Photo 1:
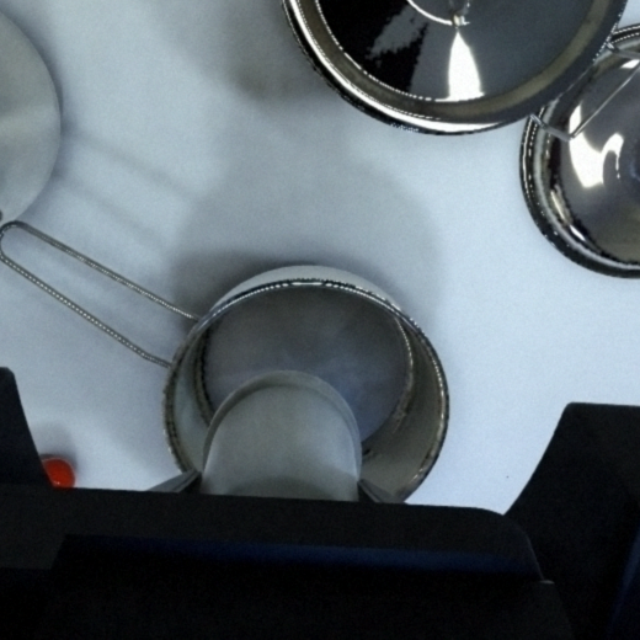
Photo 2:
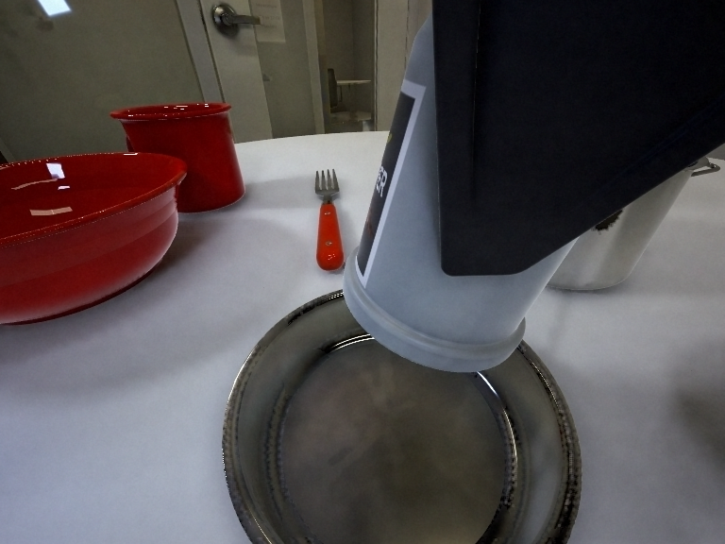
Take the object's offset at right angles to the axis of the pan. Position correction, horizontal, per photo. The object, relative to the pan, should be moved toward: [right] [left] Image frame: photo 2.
Left
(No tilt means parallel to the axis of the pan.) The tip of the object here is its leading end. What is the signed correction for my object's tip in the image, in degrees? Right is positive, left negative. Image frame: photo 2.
12.6°
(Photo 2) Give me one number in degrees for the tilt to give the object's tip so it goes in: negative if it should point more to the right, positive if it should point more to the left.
-12.6°
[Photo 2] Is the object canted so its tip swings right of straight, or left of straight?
Left
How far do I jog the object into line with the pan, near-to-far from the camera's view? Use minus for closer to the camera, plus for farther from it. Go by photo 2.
-7.3 mm
